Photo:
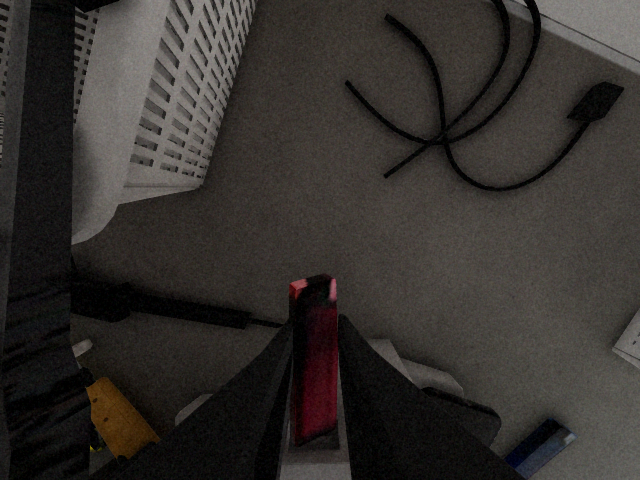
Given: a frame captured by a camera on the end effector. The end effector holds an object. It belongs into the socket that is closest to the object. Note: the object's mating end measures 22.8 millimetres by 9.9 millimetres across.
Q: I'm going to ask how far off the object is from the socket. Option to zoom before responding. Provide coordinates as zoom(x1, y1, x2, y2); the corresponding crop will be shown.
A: zoom(210, 220, 470, 480)
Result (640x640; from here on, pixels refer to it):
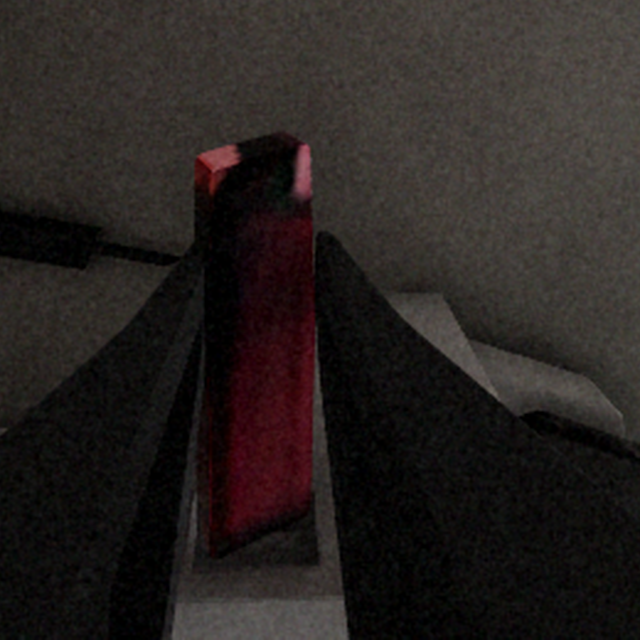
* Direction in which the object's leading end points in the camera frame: [0.01, 0.99, 0.14]
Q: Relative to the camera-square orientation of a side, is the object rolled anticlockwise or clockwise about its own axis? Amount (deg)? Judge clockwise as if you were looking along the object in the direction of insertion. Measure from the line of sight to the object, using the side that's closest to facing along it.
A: Anticlockwise, 22 deg
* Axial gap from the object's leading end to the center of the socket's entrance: 4.6 mm
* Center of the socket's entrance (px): (254, 526)
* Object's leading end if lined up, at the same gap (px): (254, 508)
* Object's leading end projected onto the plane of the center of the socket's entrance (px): (254, 536)
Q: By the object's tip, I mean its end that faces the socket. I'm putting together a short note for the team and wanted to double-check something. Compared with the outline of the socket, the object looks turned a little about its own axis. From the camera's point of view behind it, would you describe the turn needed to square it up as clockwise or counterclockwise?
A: Clockwise
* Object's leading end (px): (253, 517)
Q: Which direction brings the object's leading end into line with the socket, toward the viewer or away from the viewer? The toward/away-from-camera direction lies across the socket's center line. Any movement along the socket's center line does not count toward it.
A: Away
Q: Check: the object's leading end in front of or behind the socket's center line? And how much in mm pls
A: In front, 2.0 mm
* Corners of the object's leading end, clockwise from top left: (196, 519), (290, 476), (311, 516), (210, 567)
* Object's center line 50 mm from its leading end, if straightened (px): (248, 300)
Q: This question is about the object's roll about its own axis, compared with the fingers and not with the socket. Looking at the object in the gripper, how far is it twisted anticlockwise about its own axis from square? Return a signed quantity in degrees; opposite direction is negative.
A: 24
